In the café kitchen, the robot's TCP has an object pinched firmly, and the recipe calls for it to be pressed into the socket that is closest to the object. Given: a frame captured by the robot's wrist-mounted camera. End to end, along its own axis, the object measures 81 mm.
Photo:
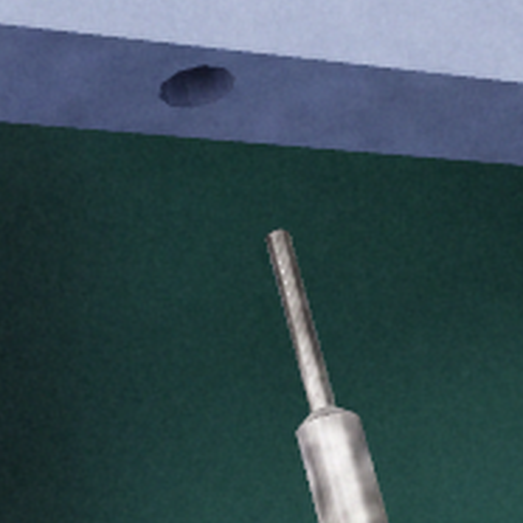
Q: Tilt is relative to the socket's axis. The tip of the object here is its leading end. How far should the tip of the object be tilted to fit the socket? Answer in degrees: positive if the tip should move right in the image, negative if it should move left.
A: +2°
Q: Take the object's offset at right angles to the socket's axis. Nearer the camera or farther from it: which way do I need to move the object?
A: Nearer the camera.
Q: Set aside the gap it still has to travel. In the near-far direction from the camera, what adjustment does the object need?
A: Move it nearer the camera.
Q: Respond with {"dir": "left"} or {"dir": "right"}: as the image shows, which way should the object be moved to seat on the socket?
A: {"dir": "left"}
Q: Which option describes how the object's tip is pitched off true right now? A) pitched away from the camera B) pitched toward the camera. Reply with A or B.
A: B
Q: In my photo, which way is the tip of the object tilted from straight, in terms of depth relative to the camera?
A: Toward the camera
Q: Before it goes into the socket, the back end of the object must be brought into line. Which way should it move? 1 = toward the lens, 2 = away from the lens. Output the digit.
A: 1
